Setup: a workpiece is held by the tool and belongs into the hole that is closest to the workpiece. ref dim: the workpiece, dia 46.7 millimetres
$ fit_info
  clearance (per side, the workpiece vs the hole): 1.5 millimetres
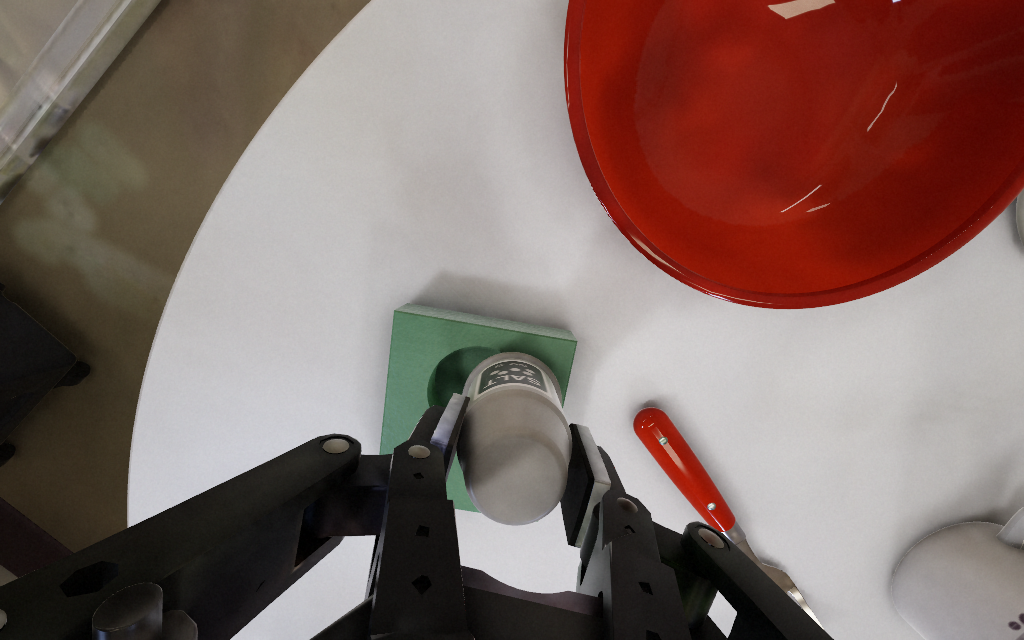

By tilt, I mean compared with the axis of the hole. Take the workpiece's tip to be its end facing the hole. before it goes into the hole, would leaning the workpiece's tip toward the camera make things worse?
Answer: no
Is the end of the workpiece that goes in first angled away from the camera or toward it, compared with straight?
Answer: away
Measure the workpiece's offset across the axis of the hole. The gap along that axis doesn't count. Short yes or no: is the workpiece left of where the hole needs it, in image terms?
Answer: No
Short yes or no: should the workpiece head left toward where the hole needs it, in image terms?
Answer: Yes
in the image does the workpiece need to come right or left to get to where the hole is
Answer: left
